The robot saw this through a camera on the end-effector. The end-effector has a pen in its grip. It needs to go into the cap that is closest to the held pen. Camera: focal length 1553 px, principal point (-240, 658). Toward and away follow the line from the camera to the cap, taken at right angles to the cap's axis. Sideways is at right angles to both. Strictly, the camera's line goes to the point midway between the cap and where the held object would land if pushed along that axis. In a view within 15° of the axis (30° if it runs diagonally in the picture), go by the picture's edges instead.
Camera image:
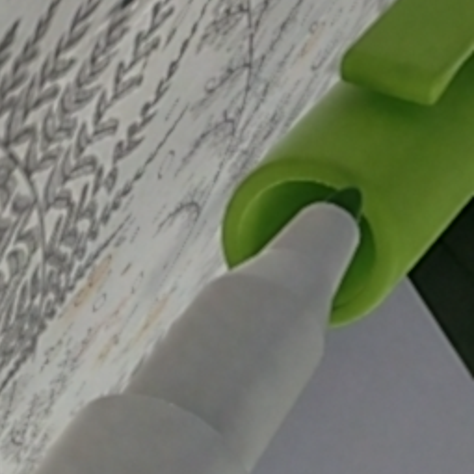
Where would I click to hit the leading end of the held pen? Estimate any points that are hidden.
(356, 190)
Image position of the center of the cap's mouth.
(305, 246)
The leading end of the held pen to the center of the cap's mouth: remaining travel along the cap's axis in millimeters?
0.6 mm
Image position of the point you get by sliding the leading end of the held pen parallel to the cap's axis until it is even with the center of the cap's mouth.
(360, 185)
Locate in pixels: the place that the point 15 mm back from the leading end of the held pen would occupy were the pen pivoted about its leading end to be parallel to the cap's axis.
(238, 316)
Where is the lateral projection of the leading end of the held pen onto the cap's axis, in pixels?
(301, 251)
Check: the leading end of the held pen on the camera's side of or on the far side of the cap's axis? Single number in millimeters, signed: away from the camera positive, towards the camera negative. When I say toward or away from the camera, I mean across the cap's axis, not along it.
-5.3
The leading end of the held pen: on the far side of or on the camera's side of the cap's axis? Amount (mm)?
5.3 mm to the camera's side
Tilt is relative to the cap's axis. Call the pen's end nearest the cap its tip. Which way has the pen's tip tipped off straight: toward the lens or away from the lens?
Toward the lens, by 9°.
